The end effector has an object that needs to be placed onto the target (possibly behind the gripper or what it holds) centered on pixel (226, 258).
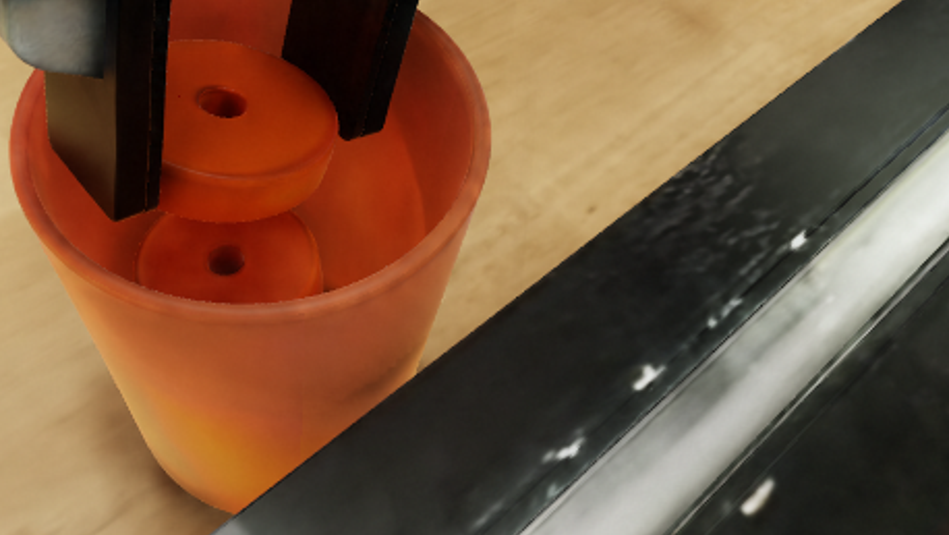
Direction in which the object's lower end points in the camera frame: [-0.17, 0.73, 0.66]
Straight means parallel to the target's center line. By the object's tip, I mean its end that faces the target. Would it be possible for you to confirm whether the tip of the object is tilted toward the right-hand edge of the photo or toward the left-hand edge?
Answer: It is tilted toward the left-hand edge.
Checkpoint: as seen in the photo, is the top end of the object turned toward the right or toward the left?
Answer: right
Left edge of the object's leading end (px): (94, 142)
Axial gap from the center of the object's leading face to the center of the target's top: 37.0 mm
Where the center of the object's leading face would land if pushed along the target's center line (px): (224, 280)
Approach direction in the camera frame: [-0.01, 0.63, 0.78]
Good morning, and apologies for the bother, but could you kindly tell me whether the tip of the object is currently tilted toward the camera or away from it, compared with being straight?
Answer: Toward
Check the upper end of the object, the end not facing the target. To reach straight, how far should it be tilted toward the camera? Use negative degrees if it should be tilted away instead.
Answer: 8°
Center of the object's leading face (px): (212, 148)
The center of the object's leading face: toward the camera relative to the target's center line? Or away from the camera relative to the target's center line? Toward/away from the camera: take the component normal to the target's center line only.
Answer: Toward
